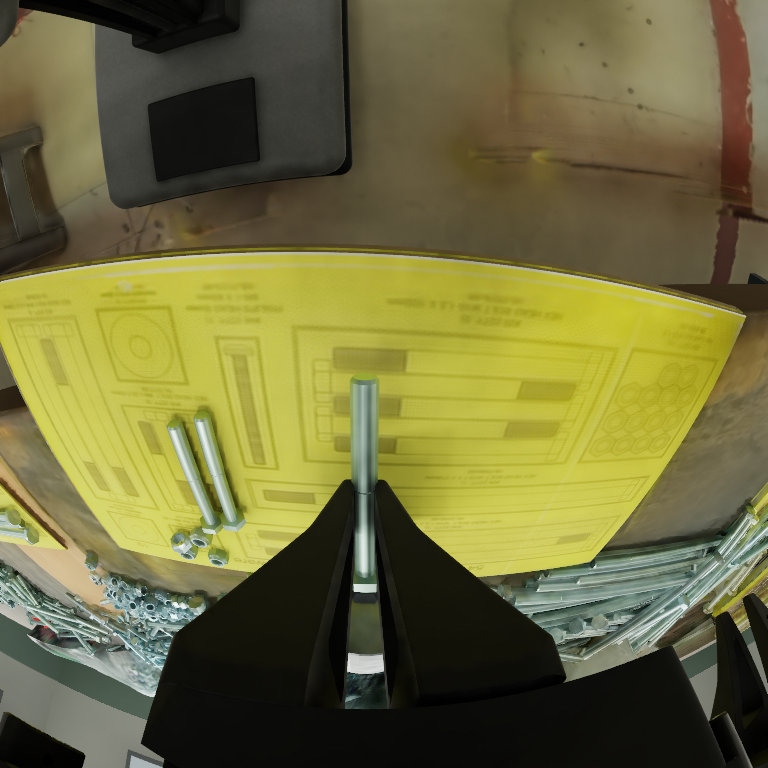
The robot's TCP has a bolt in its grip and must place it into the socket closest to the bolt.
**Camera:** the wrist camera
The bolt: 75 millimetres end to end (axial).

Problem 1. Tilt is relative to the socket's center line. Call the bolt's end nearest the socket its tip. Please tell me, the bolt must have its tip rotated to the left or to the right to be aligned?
To the left.

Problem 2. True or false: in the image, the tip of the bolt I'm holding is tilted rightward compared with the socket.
True

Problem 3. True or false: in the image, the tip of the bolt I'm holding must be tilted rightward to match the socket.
False

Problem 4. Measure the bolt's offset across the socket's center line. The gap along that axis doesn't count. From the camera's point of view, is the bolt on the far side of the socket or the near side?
The near side

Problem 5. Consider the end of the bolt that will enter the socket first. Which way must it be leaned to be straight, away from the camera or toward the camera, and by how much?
Away from the camera, 16.0°

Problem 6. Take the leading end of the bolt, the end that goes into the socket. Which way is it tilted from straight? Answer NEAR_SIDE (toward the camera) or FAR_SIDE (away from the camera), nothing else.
NEAR_SIDE
